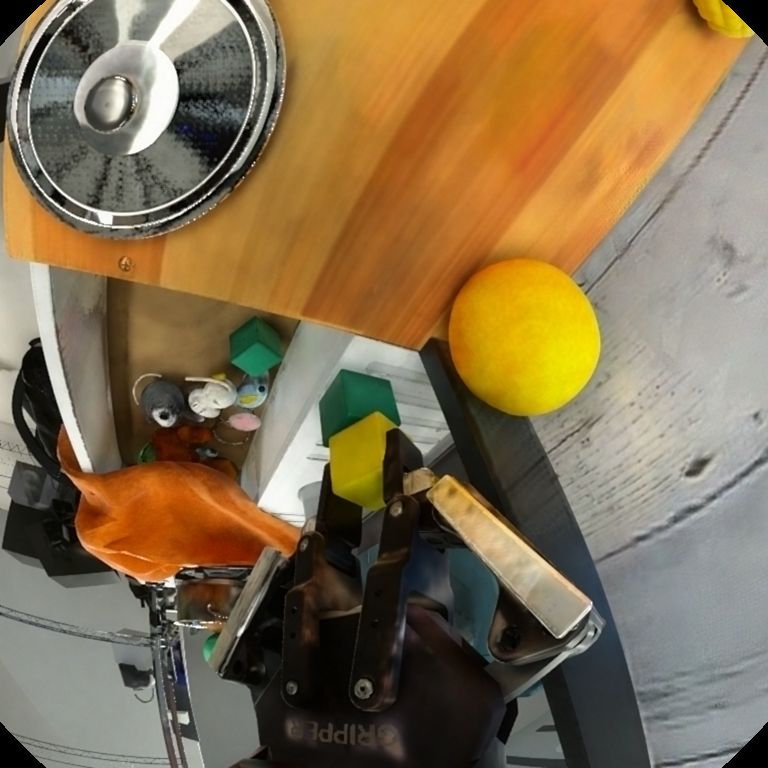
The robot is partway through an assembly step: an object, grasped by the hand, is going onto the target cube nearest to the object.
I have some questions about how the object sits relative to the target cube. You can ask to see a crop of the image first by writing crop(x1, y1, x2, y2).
crop(300, 350, 470, 520)
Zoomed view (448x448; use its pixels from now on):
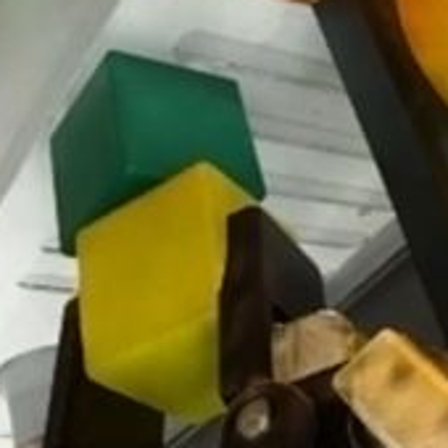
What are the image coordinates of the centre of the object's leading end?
x=187, y=231
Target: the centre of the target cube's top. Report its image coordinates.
x=164, y=230
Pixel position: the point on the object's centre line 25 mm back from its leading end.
x=205, y=353
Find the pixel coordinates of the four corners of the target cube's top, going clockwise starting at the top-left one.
x=128, y=172, x=272, y=196, x=193, y=277, x=59, y=261
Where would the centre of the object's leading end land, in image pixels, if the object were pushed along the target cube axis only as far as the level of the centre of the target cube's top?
x=184, y=217
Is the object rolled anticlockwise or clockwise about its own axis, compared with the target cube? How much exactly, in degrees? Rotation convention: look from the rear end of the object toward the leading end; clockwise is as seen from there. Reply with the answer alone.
clockwise, 24°
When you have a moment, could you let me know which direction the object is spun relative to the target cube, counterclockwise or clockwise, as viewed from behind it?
Clockwise
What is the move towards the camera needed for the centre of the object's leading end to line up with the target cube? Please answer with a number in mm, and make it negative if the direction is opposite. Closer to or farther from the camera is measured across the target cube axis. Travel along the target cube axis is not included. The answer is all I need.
-2.8
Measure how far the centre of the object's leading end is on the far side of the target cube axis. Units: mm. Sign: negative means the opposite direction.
-2.8
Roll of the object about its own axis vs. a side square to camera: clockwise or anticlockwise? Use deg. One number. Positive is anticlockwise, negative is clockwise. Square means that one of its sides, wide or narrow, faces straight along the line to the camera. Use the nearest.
32
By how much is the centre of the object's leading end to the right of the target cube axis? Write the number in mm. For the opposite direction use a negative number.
4.2
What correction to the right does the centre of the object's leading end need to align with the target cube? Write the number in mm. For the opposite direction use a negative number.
-4.2
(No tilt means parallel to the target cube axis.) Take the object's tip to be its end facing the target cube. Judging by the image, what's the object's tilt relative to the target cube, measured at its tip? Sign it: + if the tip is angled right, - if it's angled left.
4°
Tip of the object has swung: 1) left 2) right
2
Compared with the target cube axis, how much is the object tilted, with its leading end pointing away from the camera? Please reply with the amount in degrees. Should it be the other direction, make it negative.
5
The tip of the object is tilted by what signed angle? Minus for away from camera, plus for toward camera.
-5°
